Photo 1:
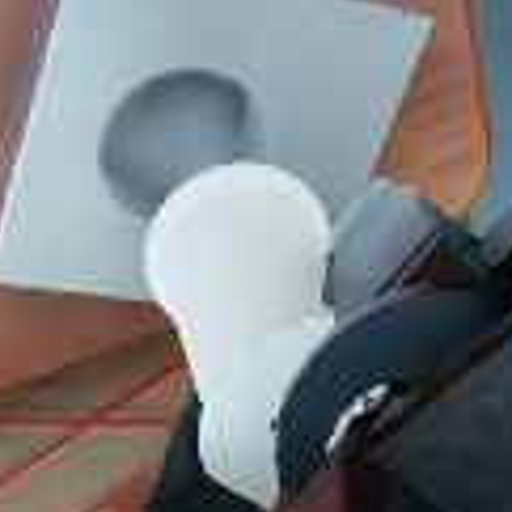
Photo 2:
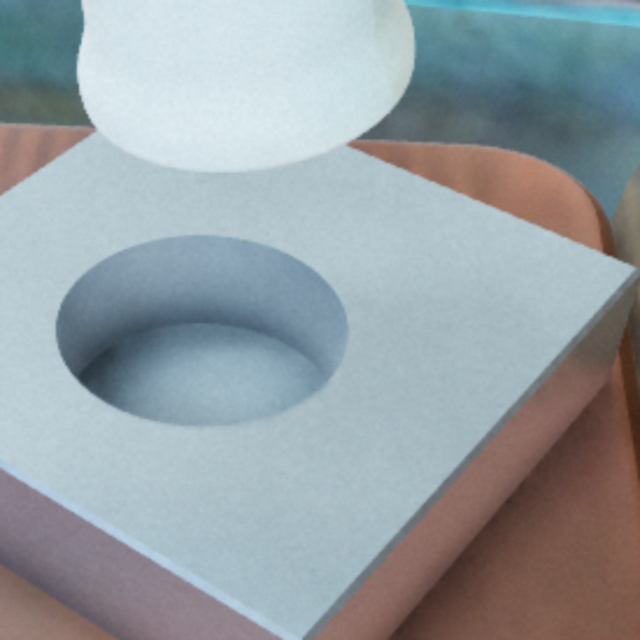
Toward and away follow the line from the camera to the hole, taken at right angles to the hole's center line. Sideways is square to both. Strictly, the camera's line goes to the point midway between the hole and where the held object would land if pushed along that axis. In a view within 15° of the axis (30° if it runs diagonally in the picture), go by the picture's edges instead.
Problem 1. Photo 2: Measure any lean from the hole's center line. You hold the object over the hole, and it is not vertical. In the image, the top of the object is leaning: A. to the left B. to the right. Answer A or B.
A
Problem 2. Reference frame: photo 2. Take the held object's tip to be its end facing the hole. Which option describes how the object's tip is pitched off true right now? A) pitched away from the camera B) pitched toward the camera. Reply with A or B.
A
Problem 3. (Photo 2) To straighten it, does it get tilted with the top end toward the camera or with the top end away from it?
Top away
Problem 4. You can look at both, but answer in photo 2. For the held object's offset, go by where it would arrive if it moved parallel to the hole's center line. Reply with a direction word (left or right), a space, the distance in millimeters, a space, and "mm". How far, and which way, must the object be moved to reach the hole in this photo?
left 3.6 mm
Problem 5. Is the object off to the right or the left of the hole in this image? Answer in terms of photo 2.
The right
